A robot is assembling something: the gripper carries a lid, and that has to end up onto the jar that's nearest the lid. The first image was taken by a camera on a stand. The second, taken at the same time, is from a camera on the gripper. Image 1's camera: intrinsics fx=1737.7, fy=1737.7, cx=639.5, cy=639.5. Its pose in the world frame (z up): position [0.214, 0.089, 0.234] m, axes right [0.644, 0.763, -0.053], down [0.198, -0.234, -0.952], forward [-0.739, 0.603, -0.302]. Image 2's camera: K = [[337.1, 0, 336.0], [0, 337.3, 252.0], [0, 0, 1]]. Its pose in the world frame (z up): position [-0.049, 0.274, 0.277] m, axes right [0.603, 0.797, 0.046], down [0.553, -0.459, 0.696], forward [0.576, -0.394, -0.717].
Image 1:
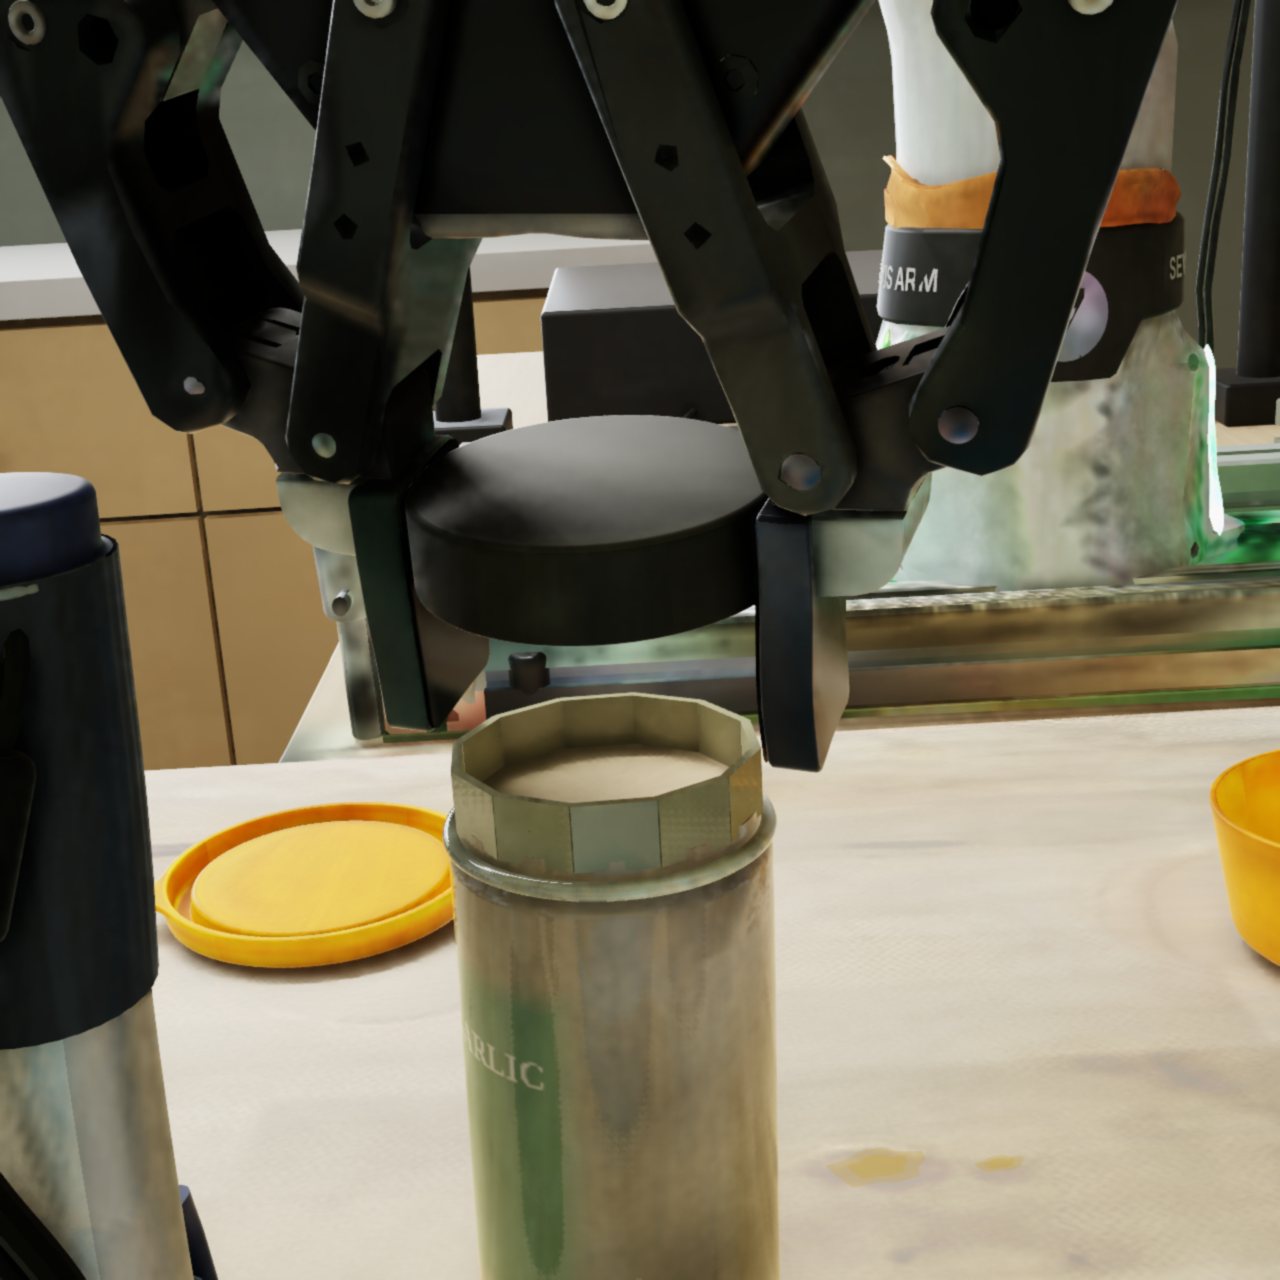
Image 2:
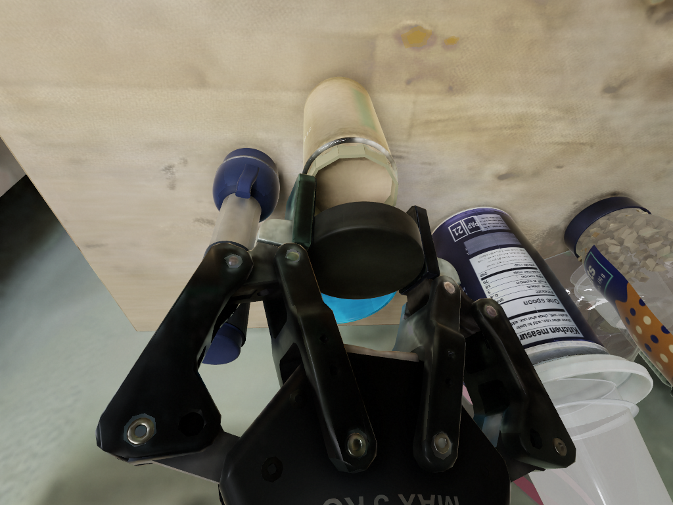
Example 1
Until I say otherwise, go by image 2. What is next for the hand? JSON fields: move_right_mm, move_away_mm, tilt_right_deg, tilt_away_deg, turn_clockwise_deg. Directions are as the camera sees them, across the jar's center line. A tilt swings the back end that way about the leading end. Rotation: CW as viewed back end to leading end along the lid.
{"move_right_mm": -0.6, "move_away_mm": -5.1, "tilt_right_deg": 3, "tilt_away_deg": -8, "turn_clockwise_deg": 0}
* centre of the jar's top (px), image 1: (604,744)
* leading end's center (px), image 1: (603,567)
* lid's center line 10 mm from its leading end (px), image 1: (596,497)
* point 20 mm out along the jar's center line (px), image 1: (595,609)
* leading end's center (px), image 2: (359,243)
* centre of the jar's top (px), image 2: (351,196)
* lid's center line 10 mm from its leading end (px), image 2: (360,262)
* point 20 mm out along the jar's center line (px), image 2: (355,223)
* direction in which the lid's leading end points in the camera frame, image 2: [-0.01, -0.79, 0.62]
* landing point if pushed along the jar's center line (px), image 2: (354,205)
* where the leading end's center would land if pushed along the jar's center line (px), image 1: (614,756)
